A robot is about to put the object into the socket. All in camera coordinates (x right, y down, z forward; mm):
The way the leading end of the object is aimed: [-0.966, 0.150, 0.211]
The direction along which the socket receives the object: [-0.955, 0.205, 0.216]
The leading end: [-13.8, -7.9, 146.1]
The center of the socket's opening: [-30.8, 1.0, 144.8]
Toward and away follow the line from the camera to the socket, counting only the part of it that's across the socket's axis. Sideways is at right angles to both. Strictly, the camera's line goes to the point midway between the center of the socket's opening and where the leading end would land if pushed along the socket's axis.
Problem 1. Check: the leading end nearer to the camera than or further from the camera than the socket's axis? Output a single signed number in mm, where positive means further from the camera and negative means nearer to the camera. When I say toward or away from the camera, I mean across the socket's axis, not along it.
5.5

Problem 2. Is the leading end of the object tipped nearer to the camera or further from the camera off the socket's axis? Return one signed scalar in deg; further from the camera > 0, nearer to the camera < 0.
0

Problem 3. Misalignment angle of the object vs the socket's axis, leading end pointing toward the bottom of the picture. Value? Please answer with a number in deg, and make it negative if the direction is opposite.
-3

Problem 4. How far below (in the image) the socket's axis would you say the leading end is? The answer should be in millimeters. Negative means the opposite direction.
-4.8
